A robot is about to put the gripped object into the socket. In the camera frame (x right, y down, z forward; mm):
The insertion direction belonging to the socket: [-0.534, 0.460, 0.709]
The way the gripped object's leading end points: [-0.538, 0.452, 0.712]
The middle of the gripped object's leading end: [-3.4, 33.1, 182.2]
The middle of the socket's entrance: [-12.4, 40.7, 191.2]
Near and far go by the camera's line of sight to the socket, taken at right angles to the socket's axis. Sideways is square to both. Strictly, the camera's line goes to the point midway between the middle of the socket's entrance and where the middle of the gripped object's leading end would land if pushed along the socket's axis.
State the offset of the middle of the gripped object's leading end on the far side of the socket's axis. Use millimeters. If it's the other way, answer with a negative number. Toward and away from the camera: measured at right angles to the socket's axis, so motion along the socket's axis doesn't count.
2.1
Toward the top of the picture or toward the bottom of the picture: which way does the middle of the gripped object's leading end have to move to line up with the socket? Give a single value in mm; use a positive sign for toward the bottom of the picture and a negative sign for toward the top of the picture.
0.3
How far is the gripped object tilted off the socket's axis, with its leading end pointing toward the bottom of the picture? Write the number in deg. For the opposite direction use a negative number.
-0.6
